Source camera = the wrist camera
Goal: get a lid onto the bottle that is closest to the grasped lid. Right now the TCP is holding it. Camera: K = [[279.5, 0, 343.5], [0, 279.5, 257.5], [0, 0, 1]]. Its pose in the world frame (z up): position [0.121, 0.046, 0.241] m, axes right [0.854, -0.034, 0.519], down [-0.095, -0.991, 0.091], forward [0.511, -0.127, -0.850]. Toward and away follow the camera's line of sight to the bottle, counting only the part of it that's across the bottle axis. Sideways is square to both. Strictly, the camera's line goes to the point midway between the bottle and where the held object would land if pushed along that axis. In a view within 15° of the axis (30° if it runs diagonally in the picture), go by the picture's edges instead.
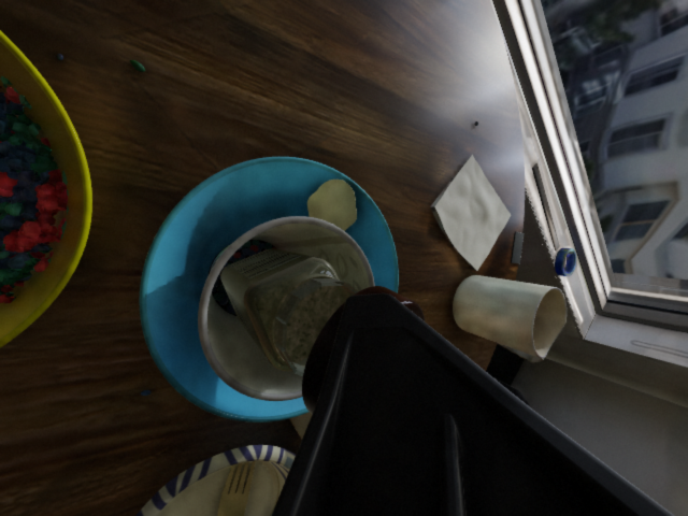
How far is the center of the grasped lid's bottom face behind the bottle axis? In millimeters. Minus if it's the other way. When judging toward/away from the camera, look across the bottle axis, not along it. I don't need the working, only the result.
-0.4
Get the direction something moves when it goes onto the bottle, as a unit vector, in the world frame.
[0.00, 0.00, -1.00]
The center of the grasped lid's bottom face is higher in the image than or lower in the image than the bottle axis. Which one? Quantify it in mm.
lower, 0.6 mm
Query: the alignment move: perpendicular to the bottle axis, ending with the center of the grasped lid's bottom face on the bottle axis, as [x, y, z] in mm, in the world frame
[0.7, 0.2, 0.0]
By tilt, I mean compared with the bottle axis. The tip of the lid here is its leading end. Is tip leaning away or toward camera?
toward
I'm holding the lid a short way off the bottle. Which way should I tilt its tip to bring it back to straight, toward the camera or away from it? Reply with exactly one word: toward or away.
away
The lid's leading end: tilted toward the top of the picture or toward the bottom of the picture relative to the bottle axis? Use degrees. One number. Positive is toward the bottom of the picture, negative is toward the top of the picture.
-1
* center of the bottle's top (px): [330, 331]
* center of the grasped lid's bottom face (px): [356, 350]
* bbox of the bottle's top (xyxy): [282, 281, 370, 381]
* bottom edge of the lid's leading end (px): [317, 415]
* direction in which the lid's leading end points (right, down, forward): [-0.71, -0.29, 0.64]
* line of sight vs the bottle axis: 35 degrees
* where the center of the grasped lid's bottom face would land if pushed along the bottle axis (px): [328, 332]
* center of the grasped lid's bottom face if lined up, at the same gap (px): [358, 349]
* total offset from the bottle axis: 0.7 mm
